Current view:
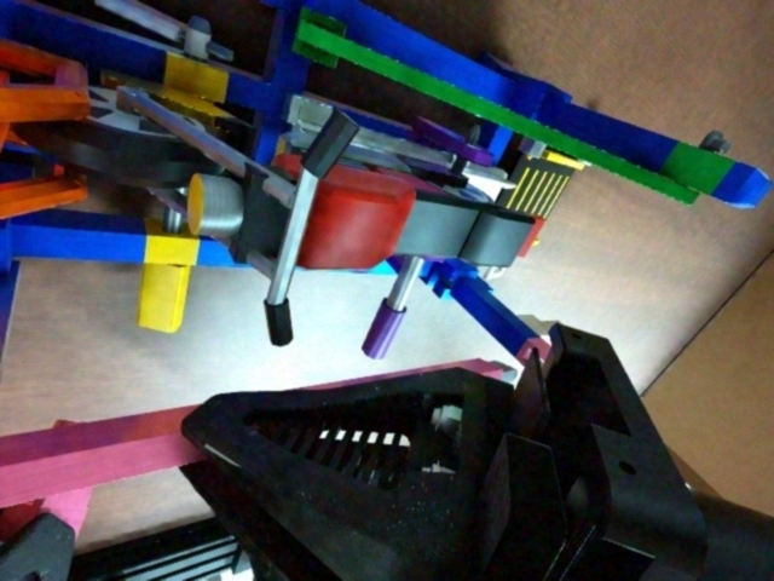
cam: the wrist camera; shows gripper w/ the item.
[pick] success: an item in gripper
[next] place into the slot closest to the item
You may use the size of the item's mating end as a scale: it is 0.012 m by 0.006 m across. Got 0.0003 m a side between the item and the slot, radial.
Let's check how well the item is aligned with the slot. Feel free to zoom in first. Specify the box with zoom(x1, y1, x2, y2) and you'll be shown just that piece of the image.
zoom(460, 290, 590, 420)
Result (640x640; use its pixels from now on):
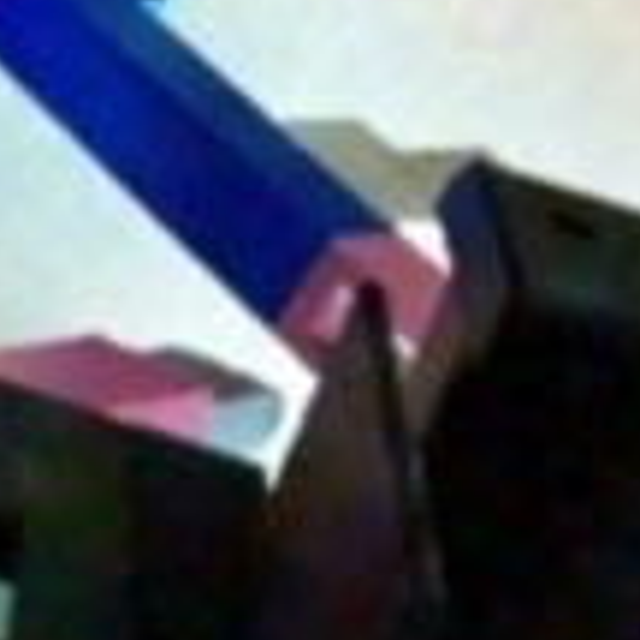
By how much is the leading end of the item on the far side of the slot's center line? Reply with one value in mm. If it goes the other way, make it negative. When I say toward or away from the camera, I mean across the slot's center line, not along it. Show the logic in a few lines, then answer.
Leading end at [244, 391], slot at [389, 371]
Gap along the axis ≈ 8.1 mm
Pushed straight in, it lands at [296, 382]
Its miss has a component of 92.8 px farther from the camera
Scale that way ≈ 9.05 px/mm
Offset = 92.8 / 9.05 = 10.3 mm
Answer: 10.3
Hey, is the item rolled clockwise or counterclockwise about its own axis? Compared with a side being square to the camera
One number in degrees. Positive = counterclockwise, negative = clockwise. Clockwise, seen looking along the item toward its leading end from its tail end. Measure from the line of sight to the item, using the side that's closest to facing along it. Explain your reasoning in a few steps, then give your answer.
Across its leading end, its midline runs from [241, 413] to [247, 368]
Square to the camera, that would run from [250, 414] to [238, 367]
So it's rolled about 29° clockwise
Answer: -29
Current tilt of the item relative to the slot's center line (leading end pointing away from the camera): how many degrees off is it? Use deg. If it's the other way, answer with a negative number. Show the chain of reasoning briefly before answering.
Leading end at [244, 391]
10 mm back along its center line: [171, 405]
If it were straight, that would be at [176, 401]
The difference has a component of 4.9 px farther from the camera
At about 8.67 px/mm, that's 4.9 / 8.67 = 0.6 mm
Its tail end leans asin(0.6 / 10) = 3° that way, so its leading end points closer to the camera
Answer: -3
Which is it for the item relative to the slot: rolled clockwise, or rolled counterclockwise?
counterclockwise
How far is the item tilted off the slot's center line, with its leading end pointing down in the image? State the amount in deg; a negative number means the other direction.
-2
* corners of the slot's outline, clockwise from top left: [344, 284], [475, 407], [435, 461], [309, 337]
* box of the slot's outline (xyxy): [309, 284, 475, 461]
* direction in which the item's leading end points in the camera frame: [0.83, -0.02, 0.56]
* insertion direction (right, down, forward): [0.80, 0.02, 0.60]
